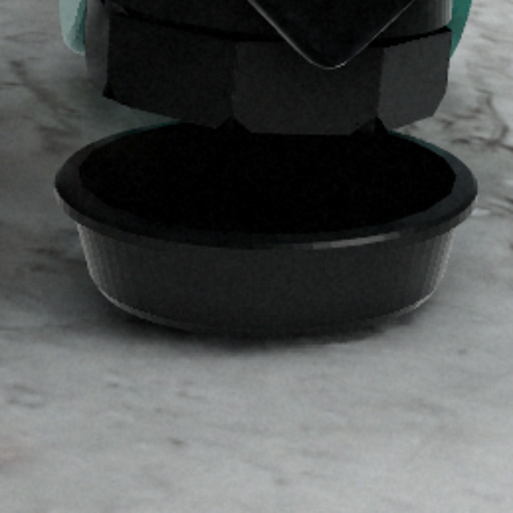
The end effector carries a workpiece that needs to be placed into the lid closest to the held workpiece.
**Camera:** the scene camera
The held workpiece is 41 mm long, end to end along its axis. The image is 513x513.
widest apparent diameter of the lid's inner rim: 376 px
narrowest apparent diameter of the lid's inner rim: 115 px
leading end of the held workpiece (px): [263, 89]
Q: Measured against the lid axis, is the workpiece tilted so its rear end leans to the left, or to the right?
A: right
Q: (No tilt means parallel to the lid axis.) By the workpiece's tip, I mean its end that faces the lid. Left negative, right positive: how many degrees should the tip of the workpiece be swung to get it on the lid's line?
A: 4°
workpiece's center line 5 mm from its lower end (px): [268, 32]
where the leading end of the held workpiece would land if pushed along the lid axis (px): [262, 172]
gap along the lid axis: 8 mm
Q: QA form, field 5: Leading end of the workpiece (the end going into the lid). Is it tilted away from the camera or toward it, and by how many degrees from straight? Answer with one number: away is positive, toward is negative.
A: -2°
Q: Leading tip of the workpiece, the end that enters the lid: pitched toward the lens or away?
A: Toward the lens
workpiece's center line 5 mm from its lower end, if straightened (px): [264, 33]
